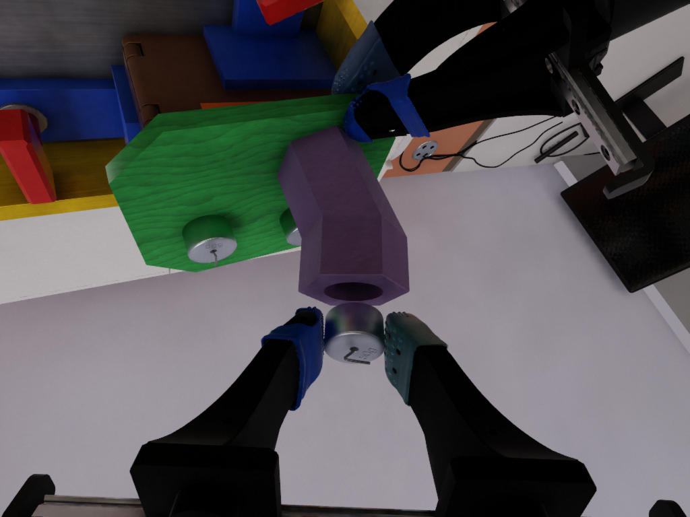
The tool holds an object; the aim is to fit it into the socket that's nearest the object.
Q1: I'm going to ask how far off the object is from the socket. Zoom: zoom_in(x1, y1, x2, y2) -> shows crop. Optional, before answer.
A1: zoom_in(280, 220, 430, 370)
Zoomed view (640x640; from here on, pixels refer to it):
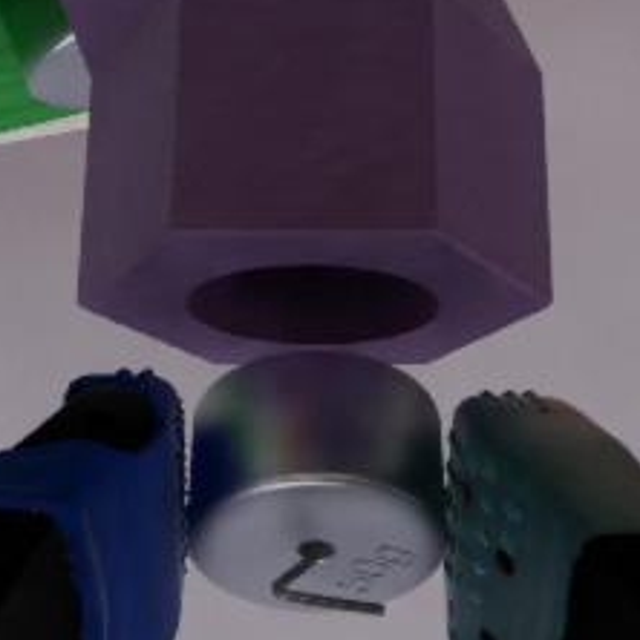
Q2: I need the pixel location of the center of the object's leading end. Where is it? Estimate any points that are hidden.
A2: (316, 421)
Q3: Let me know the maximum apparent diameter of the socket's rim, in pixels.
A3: 255 px
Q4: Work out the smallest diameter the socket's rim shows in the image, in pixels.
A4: 79 px
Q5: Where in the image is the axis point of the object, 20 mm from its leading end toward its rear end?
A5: (315, 600)
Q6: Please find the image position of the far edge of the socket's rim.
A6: (312, 344)
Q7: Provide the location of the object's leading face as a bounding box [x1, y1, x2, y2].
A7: [193, 345, 440, 489]
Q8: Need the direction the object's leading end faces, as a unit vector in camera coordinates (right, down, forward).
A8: [0.02, -0.72, 0.69]
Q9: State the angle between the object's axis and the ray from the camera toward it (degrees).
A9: 54.7°
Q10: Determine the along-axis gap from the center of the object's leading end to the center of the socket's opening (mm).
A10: 10 mm
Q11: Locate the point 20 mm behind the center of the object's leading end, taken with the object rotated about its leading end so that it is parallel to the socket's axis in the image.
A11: (314, 626)
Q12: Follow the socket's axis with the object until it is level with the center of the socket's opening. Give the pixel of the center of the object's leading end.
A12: (317, 321)
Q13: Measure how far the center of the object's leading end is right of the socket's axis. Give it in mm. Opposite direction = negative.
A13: 1
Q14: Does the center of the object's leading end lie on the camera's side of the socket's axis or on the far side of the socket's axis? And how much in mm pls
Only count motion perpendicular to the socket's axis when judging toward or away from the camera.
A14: Far side, 5 mm
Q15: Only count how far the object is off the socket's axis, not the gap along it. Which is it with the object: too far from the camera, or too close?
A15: Too far from the camera, 5 mm.
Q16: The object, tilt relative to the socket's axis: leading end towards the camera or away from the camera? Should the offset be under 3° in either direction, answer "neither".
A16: Away
